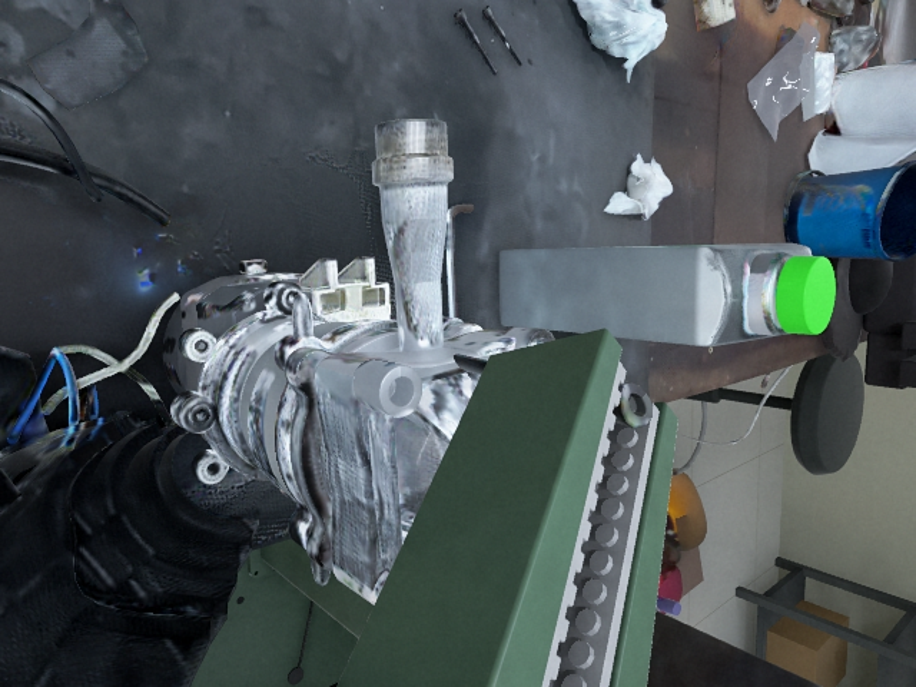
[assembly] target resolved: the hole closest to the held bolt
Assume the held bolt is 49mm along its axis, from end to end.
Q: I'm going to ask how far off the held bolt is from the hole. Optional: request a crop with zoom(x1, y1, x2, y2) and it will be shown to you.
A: zoom(360, 270, 530, 440)
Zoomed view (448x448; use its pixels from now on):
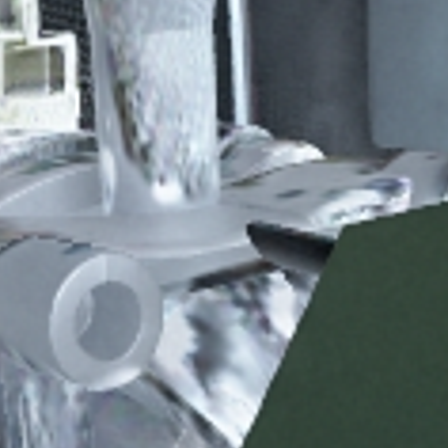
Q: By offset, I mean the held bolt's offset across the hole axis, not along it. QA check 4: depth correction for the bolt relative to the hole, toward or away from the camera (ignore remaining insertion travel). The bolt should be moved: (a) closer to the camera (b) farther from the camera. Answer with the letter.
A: a
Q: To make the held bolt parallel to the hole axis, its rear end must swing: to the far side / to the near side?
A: Far side
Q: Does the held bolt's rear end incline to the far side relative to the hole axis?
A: No
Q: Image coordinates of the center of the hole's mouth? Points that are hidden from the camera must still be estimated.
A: (110, 321)
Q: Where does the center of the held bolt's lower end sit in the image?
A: (265, 243)
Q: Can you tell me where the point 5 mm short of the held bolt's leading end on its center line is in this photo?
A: (300, 252)
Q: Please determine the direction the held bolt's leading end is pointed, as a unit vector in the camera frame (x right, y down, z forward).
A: [-0.55, -0.11, 0.83]
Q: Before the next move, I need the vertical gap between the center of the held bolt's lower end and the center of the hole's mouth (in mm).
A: 8.6 mm
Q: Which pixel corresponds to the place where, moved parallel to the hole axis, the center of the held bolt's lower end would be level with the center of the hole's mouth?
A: (200, 232)
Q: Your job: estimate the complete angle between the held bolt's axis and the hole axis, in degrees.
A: 7°
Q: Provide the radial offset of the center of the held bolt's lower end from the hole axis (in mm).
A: 11.5 mm
